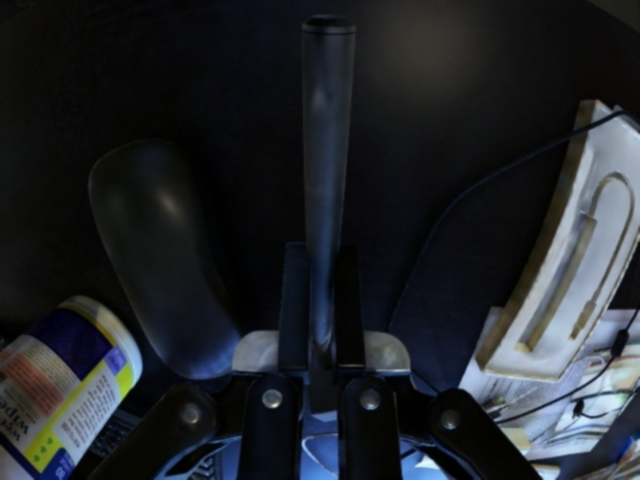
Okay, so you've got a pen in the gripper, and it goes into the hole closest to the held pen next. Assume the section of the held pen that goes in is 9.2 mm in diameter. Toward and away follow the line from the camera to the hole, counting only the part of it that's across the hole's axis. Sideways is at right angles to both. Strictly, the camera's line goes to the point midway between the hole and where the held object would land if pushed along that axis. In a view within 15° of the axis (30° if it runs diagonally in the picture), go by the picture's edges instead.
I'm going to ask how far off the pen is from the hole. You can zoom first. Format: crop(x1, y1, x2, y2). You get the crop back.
crop(270, 300, 370, 400)
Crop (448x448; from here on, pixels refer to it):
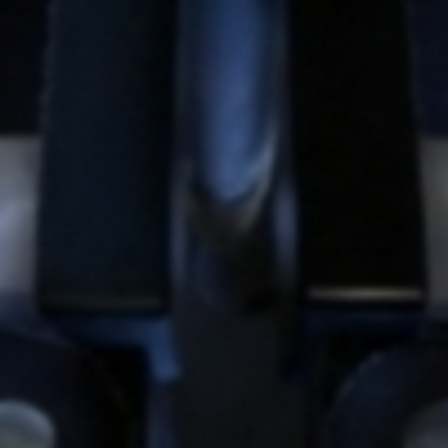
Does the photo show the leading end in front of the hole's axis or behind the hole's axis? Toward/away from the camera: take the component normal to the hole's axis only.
Behind
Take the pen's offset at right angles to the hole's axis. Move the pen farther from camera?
No
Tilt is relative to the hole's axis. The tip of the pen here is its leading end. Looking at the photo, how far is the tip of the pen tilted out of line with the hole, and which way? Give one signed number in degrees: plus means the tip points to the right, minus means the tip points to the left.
-11°
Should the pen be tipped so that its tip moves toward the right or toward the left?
Its tip should move toward the right.
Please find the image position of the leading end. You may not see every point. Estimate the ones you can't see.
[222, 235]
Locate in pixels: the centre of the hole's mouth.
[245, 264]
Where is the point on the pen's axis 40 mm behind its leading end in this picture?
[227, 53]
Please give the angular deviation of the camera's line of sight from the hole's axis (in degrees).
17°
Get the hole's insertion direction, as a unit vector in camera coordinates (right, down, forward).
[0.15, 0.60, 0.79]
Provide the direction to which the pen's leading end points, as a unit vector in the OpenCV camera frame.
[-0.01, 0.68, 0.74]
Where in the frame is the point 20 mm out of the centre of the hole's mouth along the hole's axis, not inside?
[216, 209]
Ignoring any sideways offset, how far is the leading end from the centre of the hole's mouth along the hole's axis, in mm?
3 mm
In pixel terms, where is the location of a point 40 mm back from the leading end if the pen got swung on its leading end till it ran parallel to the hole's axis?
[147, 95]
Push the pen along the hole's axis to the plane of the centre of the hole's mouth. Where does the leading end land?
[226, 242]
